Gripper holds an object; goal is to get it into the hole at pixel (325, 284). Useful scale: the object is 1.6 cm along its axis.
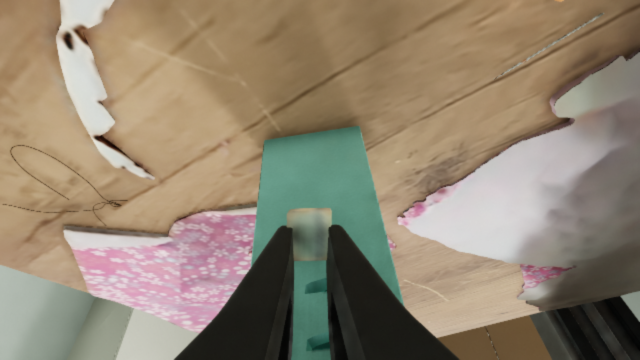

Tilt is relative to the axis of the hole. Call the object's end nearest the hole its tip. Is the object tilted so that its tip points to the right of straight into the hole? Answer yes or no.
no

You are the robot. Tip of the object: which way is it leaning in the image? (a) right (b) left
b

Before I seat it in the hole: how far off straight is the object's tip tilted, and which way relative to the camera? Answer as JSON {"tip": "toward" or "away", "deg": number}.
{"tip": "toward", "deg": 10.1}

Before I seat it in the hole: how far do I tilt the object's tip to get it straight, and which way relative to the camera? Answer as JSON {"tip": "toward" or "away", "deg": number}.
{"tip": "away", "deg": 10.1}

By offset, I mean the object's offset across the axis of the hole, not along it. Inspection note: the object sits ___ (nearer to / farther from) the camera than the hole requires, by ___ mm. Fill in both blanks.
Nearer to, 9.5 mm

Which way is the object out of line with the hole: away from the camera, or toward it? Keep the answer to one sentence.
It is out of line toward the camera.
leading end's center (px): [309, 259]
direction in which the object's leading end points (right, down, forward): [-0.02, 0.84, 0.55]
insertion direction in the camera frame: [0.14, 0.68, 0.72]
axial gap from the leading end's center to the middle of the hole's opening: 35.4 mm
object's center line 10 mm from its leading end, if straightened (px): [301, 236]
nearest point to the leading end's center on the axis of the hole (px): [308, 226]
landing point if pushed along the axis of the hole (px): [326, 312]
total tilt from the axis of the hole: 16.0 deg
